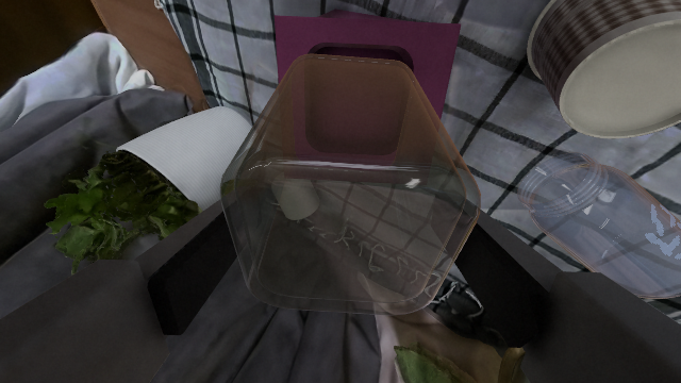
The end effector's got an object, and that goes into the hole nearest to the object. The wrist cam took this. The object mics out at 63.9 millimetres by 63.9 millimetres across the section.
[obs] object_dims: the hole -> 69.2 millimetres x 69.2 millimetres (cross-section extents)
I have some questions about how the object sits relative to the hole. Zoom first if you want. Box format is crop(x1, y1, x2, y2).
crop(160, 0, 500, 340)
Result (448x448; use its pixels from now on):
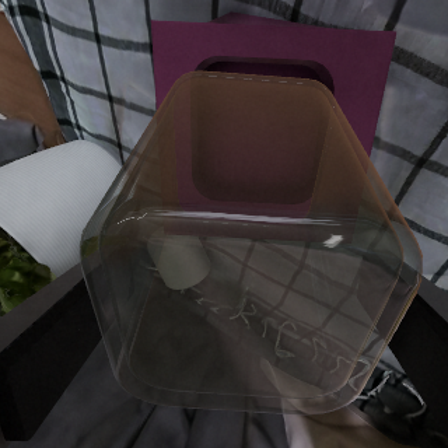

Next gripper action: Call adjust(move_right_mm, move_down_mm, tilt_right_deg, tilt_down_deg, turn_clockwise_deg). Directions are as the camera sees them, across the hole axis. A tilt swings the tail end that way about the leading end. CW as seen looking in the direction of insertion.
adjust(5.7, -5.7, 1, -12, -1)

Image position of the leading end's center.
[247, 160]

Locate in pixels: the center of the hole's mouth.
[258, 136]

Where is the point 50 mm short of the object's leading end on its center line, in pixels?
[245, 225]

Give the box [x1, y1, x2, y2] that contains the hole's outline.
[189, 54, 339, 205]

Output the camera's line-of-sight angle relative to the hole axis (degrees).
6°

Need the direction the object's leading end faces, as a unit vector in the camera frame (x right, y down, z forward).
[0.03, -0.61, 0.79]

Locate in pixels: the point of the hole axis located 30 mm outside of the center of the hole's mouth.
[261, 144]

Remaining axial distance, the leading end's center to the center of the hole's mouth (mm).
Unclear from nearly end-on: roughly 28 to 47 mm. A side view would settle it.

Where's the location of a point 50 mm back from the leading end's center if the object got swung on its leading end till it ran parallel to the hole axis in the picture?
[247, 192]

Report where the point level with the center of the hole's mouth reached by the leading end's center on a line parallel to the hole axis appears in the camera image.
[247, 148]

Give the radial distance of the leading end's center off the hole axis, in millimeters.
8 mm

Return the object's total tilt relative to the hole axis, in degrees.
12°
